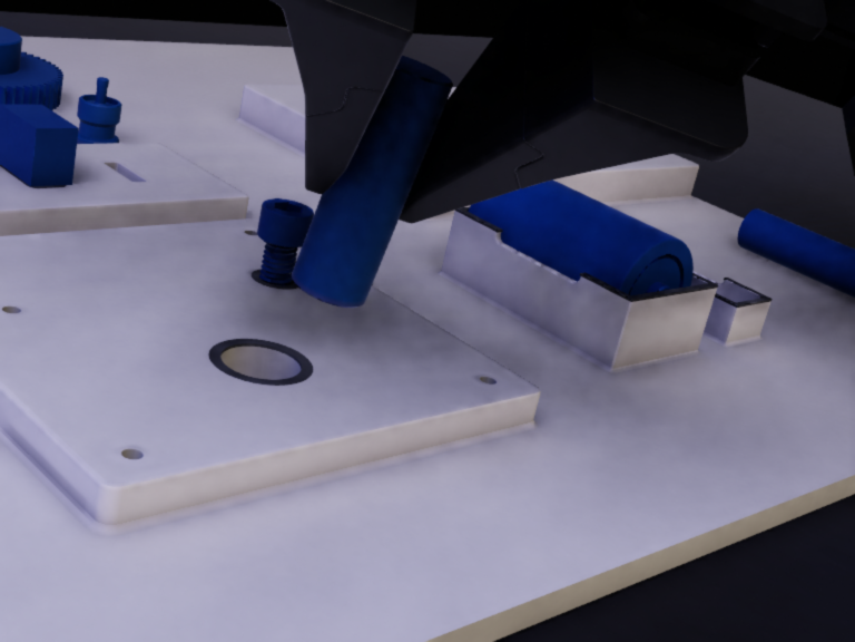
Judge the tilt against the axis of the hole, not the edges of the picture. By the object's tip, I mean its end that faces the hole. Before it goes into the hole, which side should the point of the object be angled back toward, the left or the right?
It should be angled back toward the right.
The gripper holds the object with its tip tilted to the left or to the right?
The tip is tilted to the left.
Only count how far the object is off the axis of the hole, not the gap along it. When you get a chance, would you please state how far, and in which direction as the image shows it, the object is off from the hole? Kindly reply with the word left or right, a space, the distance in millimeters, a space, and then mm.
right 10.8 mm
